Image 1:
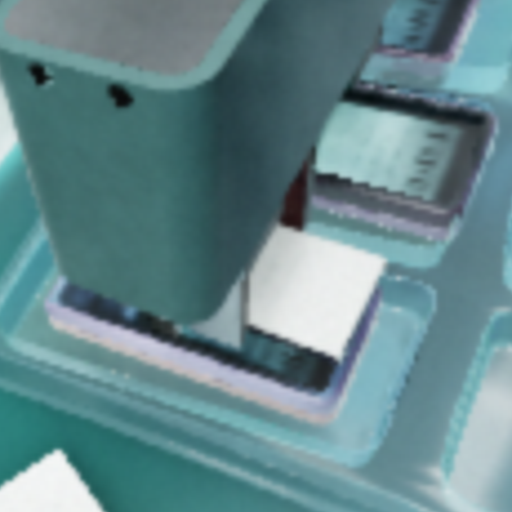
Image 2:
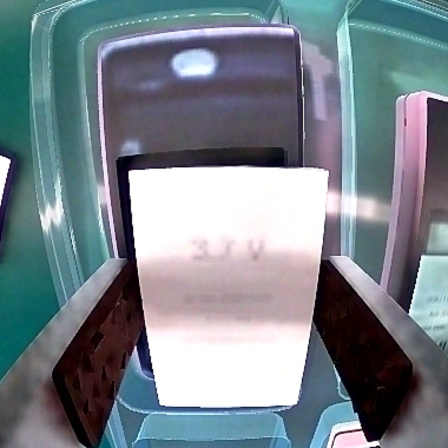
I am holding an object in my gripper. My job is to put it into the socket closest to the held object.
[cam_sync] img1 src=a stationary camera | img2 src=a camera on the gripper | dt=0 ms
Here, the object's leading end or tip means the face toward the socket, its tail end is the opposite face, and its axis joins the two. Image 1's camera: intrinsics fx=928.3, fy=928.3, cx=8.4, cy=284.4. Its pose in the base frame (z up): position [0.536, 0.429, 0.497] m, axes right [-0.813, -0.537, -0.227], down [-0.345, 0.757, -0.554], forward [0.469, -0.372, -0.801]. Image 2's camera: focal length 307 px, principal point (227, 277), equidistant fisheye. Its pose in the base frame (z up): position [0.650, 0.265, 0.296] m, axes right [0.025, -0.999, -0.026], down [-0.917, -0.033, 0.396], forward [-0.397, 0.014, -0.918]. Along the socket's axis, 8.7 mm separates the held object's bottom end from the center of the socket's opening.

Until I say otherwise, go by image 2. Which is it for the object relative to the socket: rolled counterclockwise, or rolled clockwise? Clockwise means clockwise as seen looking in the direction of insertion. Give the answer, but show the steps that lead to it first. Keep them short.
Across its leading end, its midline runs from (147, 303) to (309, 302)
Matched to the socket, that would run from (147, 305) to (309, 299)
So it's rolled about 2° clockwise
Answer: Clockwise
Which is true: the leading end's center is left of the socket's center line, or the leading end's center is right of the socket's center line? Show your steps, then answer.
Leading end at (228, 303), socket at (206, 278)
Gap along the axis ≈ 8.7 mm
Pushed straight in, it lands at (229, 288)
Its miss has a component of 24.2 px right
Scale that way ≈ 3.65 px/mm
Offset = 24.2 / 3.65 = 6.6 mm
Answer: Right
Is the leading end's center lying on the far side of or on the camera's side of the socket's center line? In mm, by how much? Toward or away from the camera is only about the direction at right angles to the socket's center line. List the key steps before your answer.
Image 2: leading end at (228, 303), socket at (206, 278)
Image 1: leading end at (262, 279), socket at (247, 305)
Let g be the gap along the axis, d the offset away from image 2's camera, and s the offset to the right in image 2
s ≈ 6.6 mm
In image 2 it looks 4.9 mm out along the axis: 0.41 g + 0.91 d - 0.09 s = 4.9
In image 1 it looks 8.4 mm out along the axis: 0.54 g - 0.46 d + 0.71 s = 8.4
Solving: g = 8.7 mm, d = 2.1 mm
Answer: 2.1 mm to the far side
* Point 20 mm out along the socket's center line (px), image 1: (245, 272)
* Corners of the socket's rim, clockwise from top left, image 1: (180, 229), (371, 285), (325, 393), (128, 324)
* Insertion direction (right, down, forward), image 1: [0.23, 0.55, 0.80]
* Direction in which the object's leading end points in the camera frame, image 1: [0.20, 0.58, 0.79]
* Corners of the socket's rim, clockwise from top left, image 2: (114, 156), (288, 145), (280, 373), (149, 373)
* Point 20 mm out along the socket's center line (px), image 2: (198, 315)
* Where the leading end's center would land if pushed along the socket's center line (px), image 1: (263, 294)
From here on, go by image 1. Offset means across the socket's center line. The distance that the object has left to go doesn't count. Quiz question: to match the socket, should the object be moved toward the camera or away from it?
Toward it
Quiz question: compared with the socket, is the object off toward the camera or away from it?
Away from it
